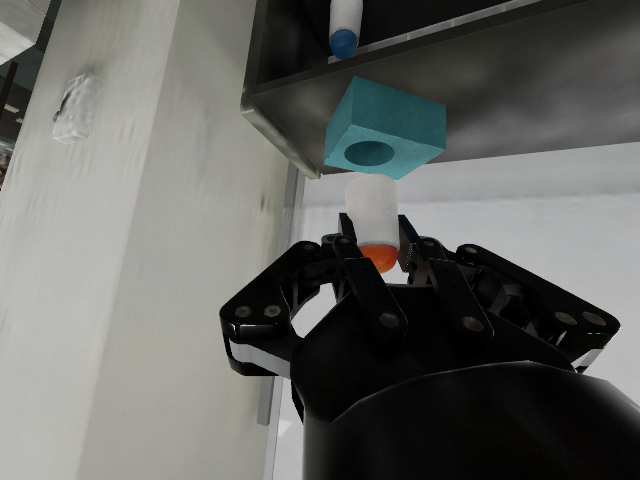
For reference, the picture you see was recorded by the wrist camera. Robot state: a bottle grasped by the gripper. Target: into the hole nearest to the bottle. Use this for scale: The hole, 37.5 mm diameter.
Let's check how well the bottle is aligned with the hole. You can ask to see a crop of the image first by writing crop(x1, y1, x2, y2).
crop(210, 40, 480, 310)
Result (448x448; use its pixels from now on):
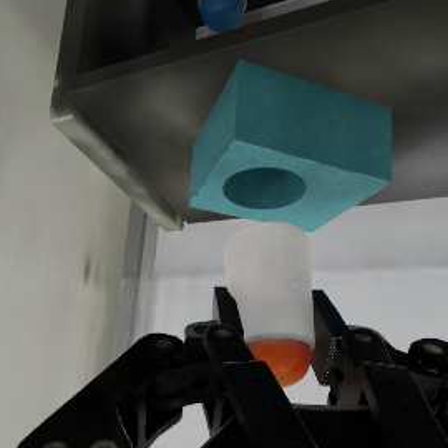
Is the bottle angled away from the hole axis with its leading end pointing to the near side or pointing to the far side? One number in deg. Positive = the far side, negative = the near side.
11
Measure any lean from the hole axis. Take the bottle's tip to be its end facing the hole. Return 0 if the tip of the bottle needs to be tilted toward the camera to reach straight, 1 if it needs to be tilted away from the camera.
0
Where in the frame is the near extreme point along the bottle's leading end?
(266, 220)
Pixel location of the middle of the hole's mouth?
(263, 190)
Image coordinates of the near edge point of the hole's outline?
(264, 167)
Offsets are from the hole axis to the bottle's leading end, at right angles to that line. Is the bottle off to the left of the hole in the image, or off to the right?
It's off to the right.
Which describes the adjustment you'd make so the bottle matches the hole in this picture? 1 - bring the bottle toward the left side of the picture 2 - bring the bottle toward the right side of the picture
1
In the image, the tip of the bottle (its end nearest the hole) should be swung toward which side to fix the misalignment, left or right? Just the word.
right
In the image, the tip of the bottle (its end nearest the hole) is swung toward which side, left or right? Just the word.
left
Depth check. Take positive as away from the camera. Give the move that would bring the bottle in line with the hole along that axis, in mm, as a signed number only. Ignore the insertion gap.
+14
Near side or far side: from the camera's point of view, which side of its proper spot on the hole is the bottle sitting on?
Near side
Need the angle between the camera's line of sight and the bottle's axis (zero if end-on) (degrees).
58
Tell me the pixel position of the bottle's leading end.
(265, 245)
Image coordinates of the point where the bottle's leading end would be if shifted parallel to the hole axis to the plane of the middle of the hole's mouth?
(269, 173)
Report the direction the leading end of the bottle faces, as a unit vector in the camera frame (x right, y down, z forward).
[0.02, -0.93, 0.36]
